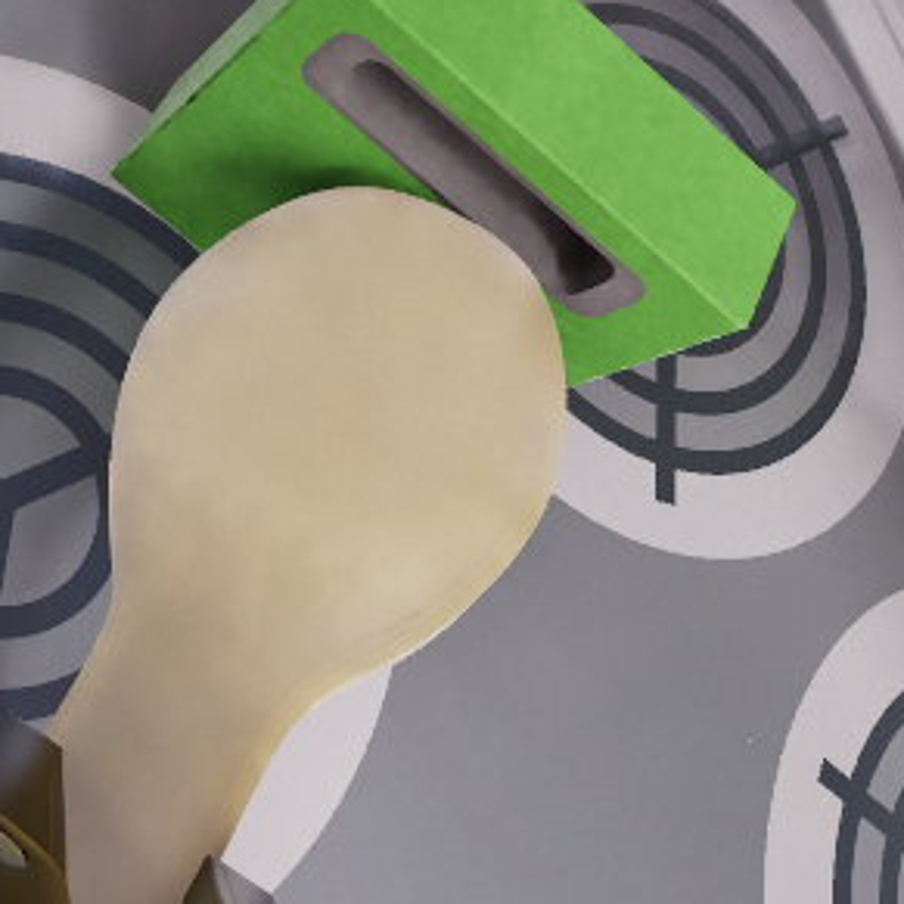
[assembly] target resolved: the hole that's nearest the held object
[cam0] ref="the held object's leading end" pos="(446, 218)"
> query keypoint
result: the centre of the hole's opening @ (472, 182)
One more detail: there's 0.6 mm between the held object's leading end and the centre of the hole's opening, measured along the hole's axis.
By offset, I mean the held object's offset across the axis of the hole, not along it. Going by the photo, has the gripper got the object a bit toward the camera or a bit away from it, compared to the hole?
A bit away from the camera, 6.6 mm.

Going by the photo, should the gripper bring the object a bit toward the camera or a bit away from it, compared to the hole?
A bit toward the camera, 6.6 mm.

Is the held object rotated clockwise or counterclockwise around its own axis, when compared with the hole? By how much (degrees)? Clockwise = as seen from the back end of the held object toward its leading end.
23° counterclockwise

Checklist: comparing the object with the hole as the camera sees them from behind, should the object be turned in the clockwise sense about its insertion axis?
Yes

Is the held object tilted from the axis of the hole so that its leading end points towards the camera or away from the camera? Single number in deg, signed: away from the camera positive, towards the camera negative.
-1

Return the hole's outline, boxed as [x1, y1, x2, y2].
[323, 51, 625, 300]

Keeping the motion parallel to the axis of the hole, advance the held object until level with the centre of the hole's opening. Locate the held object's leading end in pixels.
(448, 214)
